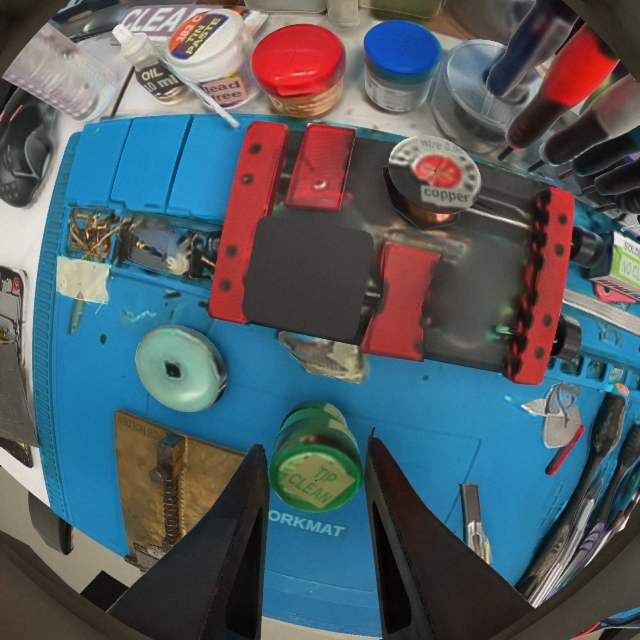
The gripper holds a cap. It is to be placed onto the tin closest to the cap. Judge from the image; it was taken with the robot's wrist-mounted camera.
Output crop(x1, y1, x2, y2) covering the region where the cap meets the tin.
crop(230, 360, 400, 530)
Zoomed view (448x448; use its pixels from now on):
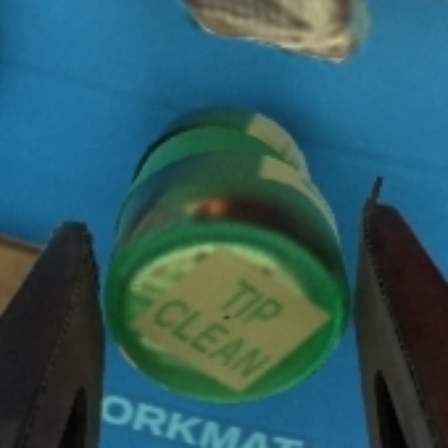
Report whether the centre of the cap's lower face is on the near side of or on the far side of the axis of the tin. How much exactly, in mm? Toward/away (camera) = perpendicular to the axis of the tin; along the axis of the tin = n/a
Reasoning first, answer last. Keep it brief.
Leading end at [227, 249], tin at [205, 245]
Gap along the axis ≈ 4.9 mm
Pushed straight on, it lands at [232, 233]
Its miss has a component of 18.7 px to the near side
Scale that way ≈ 6.08 px/mm
Offset = 18.7 / 6.08 = 3.1 mm
=> near side, 3.1 mm
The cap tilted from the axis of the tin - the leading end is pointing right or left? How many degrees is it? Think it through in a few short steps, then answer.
Leading end at [227, 249]
10 mm back along its center line: [227, 287]
If it were straight, that would be at [217, 286]
The difference has a component of 9.3 px right
At about 8.05 px/mm, that's 9.3 / 8.05 = 1.2 mm
Its back end leans asin(1.2 / 10) = 7° that way, so its leading end points left
=> left, 7°
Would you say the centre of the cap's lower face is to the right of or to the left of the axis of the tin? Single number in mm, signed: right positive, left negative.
3.1
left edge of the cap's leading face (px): [119, 223]
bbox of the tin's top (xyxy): [115, 161, 298, 321]
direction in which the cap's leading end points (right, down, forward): [0.00, -0.10, 1.00]
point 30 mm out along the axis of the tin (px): [166, 366]
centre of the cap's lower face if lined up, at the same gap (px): [200, 261]
